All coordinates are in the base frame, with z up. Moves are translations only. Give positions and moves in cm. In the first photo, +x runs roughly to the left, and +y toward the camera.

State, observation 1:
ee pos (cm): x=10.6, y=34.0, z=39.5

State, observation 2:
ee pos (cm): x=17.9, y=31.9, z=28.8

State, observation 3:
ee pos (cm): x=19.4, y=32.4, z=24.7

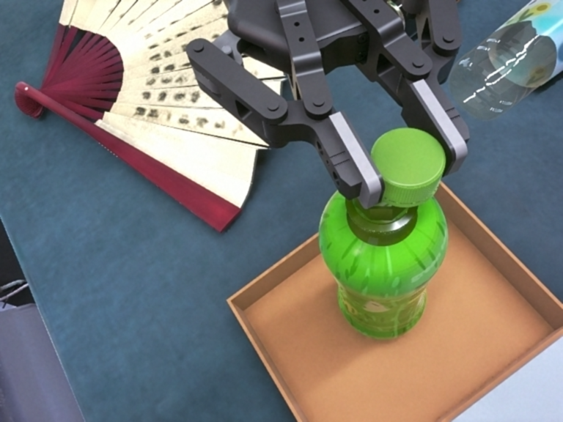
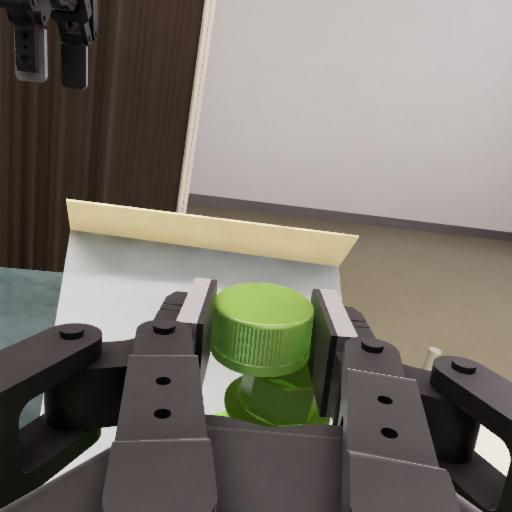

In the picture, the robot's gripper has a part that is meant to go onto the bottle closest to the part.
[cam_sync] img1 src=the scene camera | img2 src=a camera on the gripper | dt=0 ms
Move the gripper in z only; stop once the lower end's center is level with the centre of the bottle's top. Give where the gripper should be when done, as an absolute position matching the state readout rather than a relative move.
x=19.4, y=32.4, z=24.4
